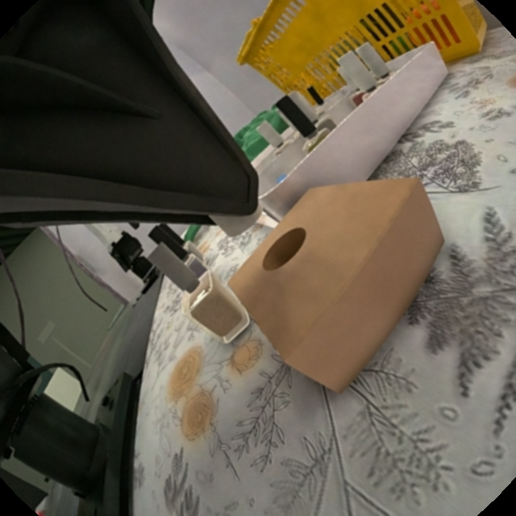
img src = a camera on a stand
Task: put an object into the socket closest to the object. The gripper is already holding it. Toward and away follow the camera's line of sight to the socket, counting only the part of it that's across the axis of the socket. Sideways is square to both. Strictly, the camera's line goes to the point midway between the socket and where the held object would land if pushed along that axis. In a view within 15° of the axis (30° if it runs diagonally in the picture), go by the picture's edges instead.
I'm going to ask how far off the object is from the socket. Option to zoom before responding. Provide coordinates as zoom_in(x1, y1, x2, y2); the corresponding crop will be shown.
zoom_in(210, 180, 340, 310)
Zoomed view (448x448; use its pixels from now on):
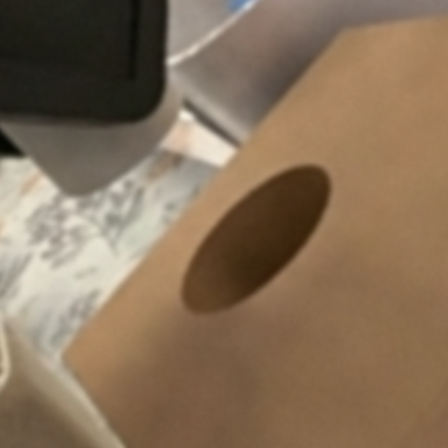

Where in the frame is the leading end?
[121, 142]

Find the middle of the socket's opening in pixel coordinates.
[252, 236]

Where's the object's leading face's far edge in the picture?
[104, 123]

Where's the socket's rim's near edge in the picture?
[285, 267]

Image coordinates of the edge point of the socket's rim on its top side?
[321, 167]

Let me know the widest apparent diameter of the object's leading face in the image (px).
156 px

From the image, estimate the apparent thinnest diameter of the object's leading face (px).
54 px

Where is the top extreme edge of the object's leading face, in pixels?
[180, 91]

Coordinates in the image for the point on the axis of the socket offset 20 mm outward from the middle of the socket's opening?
[117, 100]

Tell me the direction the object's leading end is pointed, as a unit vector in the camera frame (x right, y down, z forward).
[0.59, 0.65, 0.49]

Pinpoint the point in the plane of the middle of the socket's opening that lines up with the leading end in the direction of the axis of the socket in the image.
[239, 258]

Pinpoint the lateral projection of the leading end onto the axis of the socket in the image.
[137, 121]

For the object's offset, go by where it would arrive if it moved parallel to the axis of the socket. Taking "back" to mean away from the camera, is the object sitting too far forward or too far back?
too far forward

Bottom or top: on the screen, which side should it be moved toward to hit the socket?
top

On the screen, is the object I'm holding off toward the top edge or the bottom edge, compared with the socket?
bottom

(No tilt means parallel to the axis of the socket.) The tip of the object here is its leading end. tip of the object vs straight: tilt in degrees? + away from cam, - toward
+8°

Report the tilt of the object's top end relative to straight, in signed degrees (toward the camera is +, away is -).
+8°
